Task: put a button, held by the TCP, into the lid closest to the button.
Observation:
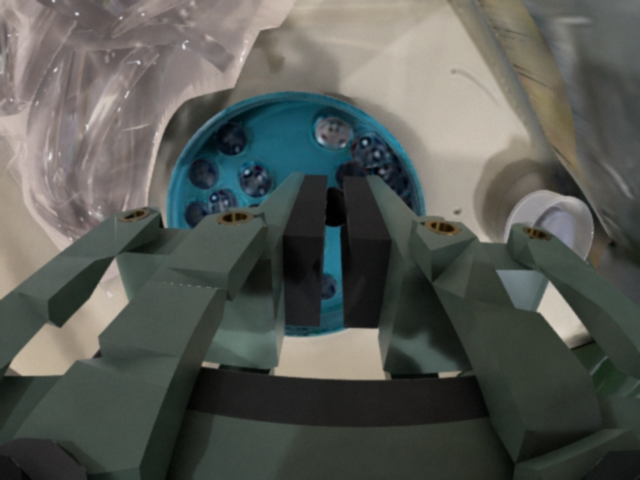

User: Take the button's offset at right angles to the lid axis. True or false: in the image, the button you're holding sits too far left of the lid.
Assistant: False
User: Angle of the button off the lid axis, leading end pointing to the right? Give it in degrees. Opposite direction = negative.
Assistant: 1.6
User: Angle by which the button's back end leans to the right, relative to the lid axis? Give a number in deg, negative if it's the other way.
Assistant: -1.6
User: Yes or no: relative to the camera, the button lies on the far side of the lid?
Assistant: No
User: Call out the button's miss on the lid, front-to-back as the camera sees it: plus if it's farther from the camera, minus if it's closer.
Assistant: -14.6 mm
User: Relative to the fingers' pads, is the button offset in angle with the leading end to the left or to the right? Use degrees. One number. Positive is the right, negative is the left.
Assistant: -0.1
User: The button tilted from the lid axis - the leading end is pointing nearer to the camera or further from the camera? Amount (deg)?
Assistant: 10.6 degrees further
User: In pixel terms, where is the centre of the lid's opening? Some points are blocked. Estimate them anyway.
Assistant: [290, 233]
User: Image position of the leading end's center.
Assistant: [334, 206]
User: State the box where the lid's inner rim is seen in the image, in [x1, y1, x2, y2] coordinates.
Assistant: [170, 97, 421, 334]
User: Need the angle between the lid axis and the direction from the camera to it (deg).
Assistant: 24.5
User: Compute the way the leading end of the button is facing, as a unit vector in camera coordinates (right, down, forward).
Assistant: [0.03, -0.24, 0.97]
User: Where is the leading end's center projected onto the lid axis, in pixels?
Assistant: [288, 238]
